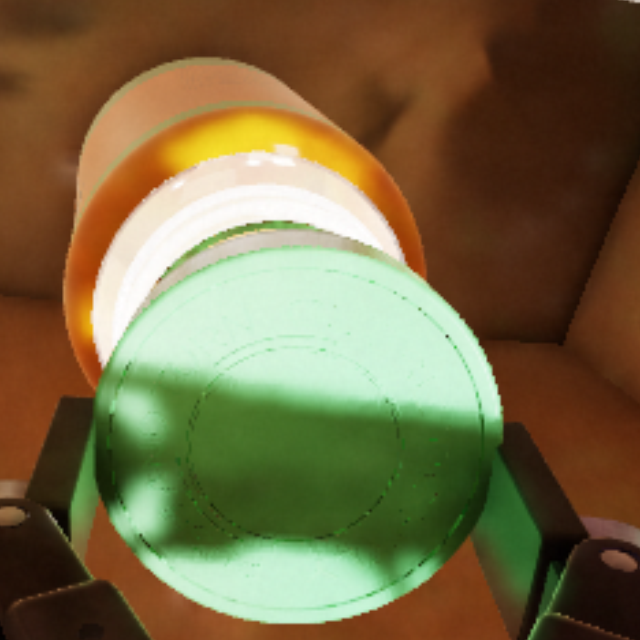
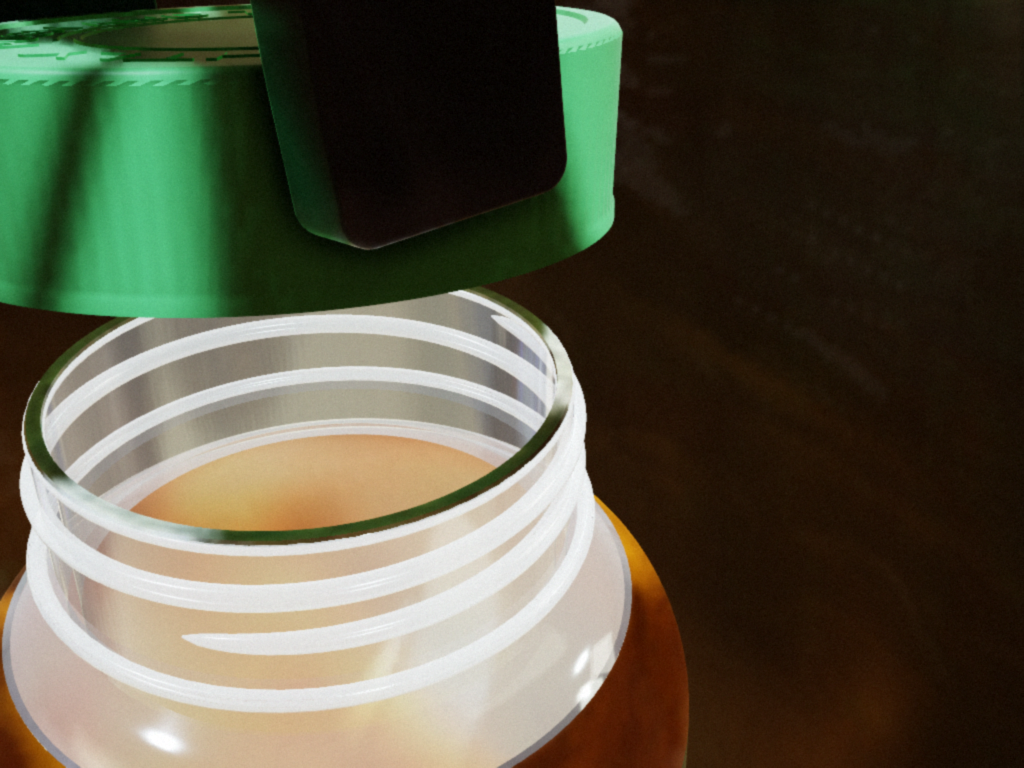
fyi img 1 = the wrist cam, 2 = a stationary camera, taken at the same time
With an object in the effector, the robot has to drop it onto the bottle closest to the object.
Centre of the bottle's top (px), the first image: (272, 364)
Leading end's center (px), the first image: (288, 409)
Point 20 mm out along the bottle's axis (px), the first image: (287, 407)
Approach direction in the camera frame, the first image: [-0.07, -0.41, 0.91]
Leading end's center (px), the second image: (284, 217)
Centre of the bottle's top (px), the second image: (306, 374)
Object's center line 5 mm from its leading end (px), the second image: (280, 169)
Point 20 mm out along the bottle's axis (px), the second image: (288, 207)
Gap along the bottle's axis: 19.1 mm
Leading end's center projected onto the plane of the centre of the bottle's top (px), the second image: (302, 377)
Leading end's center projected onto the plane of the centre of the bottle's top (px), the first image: (273, 367)

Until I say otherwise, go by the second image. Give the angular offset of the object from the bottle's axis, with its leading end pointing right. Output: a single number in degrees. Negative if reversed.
-1

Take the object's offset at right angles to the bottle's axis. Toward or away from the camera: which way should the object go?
Away from the camera

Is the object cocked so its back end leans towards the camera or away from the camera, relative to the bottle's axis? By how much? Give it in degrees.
Away, 8°

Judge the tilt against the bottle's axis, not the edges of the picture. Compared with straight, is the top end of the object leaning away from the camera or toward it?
Away
